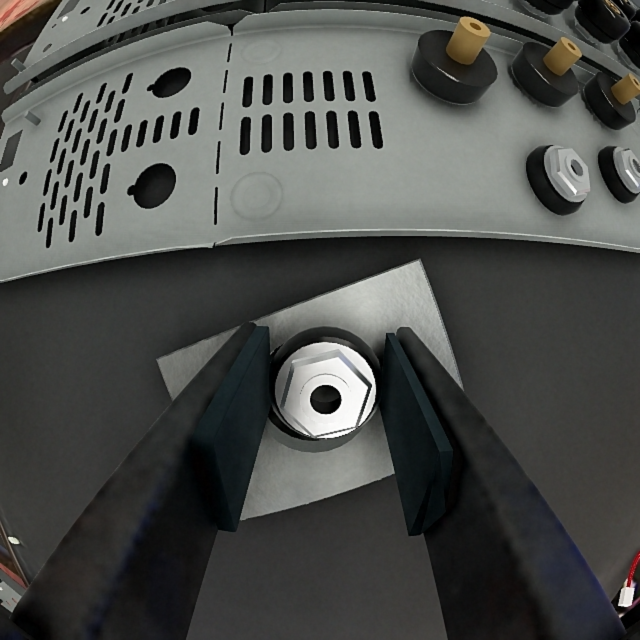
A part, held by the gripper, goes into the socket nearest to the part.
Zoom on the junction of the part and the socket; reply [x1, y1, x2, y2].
[160, 230, 440, 510]
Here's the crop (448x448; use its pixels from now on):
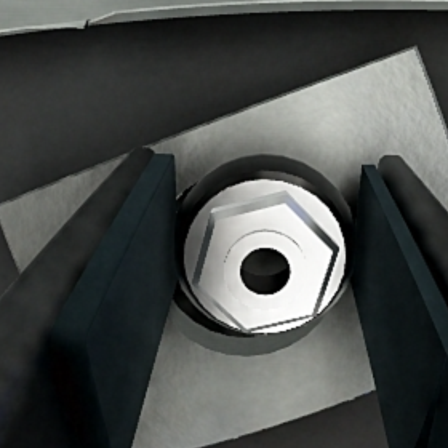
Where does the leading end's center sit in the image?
(264, 242)
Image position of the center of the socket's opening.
(244, 267)
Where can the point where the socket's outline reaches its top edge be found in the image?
(244, 169)
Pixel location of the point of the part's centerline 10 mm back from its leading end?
(264, 260)
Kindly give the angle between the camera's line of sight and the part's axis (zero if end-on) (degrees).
15°
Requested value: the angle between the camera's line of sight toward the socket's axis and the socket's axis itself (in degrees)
14°
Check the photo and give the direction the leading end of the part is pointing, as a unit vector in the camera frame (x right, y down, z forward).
[0.00, -0.07, 1.00]
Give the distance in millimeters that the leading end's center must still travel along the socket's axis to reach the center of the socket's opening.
Unclear from nearly end-on: roughly 0 to 10 mm. A look from the side would help.
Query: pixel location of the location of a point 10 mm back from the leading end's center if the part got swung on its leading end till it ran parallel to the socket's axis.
(265, 256)
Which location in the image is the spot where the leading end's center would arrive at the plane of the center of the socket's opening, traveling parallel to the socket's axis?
(263, 240)
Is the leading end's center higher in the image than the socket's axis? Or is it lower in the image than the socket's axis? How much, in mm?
higher, 5 mm
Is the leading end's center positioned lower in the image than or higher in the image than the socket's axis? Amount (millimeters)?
higher, 5 mm
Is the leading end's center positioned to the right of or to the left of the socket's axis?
right
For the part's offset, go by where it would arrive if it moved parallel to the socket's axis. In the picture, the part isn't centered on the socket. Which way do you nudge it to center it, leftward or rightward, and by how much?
Leftward, 3 mm
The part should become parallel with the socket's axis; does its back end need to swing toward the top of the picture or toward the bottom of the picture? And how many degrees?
up, 4°
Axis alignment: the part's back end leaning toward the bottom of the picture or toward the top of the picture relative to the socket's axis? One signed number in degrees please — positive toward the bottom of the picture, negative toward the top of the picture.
+4
